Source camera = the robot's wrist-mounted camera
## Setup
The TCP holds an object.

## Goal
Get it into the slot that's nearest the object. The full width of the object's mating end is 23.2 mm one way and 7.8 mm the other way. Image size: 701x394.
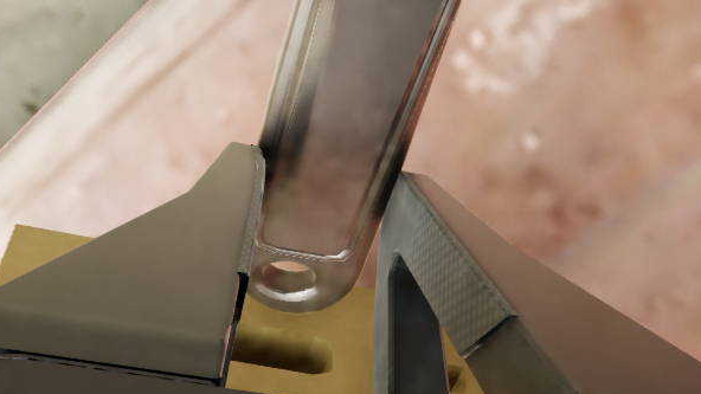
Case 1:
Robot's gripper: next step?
Tilt the object's back end 8.7° away from the camera, pivoting on its leading end. Shift the object 2.3 mm towards the camera. Then push it straight in.
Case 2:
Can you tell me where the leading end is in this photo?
(284, 302)
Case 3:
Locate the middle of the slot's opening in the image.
(270, 347)
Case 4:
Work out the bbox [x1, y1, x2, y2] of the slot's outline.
[206, 320, 332, 374]
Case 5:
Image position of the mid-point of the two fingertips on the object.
(321, 192)
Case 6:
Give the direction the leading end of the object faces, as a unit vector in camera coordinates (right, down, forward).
[-0.18, 0.59, 0.79]
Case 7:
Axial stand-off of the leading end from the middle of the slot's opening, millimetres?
11.2 mm
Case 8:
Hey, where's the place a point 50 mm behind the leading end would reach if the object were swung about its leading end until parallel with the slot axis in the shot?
(348, 92)
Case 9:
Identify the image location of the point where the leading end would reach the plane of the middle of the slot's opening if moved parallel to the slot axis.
(272, 338)
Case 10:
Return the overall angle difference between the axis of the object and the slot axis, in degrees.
8.7°
